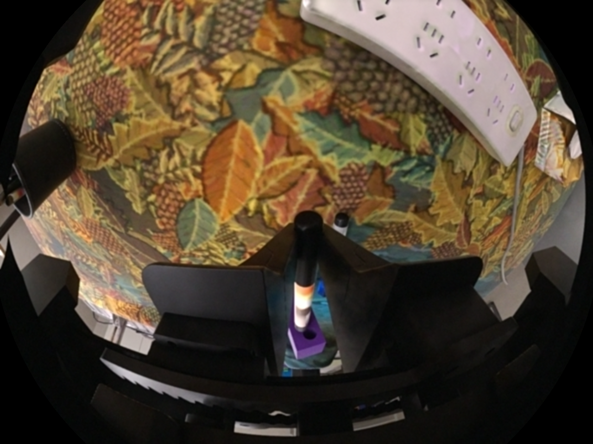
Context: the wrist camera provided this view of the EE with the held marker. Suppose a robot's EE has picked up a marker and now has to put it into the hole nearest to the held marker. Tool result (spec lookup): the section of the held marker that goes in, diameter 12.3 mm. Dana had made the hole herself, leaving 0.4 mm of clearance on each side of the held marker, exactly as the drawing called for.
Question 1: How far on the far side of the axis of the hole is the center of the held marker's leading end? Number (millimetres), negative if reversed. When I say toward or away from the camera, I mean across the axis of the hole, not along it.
5.3
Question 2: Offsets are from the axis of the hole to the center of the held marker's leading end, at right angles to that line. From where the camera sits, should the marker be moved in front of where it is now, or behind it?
in front
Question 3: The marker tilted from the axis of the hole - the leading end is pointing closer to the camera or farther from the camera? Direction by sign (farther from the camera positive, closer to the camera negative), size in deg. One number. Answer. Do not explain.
1
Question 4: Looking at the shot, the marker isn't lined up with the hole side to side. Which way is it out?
Left
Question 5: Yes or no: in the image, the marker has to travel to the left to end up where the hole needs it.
No
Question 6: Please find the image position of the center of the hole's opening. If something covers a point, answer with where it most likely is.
(309, 333)
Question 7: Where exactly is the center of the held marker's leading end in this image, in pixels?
(301, 326)
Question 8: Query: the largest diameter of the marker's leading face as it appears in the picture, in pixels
12
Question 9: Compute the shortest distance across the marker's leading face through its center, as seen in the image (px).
11
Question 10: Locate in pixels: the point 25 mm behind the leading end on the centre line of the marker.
(302, 316)
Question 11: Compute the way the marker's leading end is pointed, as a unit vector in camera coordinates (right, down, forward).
[-0.01, 0.75, 0.66]
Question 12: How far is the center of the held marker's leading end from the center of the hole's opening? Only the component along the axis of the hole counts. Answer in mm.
Can't tell exactly from this far: probably 0 to 9 mm. A closer look would help.
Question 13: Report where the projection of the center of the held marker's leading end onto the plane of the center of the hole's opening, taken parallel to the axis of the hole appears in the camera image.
(301, 327)
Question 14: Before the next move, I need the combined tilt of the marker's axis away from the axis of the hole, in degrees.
1
